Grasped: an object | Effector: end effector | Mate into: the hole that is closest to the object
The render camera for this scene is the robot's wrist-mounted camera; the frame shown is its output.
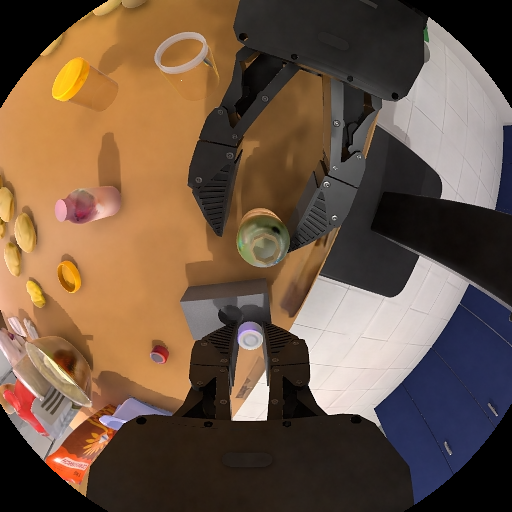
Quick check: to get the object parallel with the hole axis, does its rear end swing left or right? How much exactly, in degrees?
0.0°
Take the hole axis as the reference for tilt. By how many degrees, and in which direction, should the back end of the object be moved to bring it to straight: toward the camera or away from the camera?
8.3°, away from the camera
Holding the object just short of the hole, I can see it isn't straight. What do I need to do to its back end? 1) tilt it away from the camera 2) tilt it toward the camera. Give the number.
1
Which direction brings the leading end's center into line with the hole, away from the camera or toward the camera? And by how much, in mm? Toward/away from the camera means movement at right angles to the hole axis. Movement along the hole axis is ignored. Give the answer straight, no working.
Toward, 13 mm
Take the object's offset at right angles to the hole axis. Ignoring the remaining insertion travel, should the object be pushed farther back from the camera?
No.
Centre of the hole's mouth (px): (230,315)
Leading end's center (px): (250,331)
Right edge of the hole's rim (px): (243,316)
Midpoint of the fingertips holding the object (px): (250,334)
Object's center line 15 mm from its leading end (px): (250,340)
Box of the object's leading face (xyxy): [238, 321, 262, 341]
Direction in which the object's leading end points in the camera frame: [-0.04, -0.18, 0.98]
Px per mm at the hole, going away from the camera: 0.9
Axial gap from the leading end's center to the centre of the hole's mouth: 5 mm
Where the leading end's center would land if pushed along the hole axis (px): (250,328)
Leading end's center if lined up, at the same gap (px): (230,319)
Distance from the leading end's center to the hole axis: 23 mm
